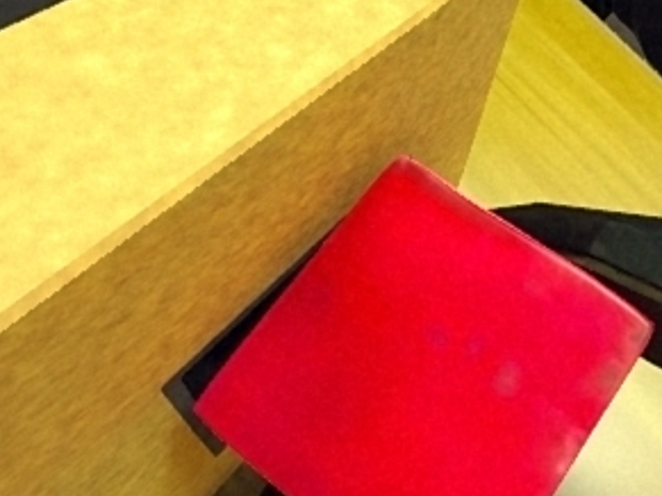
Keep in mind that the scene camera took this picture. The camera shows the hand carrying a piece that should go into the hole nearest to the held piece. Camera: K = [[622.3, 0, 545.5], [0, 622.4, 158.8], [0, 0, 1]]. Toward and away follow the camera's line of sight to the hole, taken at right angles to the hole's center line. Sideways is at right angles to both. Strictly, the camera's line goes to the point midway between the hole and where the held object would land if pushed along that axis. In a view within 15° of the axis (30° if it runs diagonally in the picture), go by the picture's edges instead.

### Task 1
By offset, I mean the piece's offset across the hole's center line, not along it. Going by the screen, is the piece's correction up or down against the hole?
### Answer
The correction is down on the screen.
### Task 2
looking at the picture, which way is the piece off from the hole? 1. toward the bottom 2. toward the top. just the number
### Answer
2
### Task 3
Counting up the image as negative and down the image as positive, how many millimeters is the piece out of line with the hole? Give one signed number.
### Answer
-6 mm
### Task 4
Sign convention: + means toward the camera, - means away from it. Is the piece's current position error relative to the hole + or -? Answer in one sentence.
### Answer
The error is +.
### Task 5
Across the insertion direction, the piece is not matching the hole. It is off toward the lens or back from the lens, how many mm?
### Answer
Toward the lens, 8 mm.
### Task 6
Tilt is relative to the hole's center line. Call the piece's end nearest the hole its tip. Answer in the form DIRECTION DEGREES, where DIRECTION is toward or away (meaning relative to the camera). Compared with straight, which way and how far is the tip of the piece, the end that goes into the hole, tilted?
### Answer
away 3
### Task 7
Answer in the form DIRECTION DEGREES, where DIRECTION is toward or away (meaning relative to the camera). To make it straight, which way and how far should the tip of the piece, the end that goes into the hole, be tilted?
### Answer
toward 3
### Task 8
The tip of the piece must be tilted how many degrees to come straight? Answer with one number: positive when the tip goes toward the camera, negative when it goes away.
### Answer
+3°
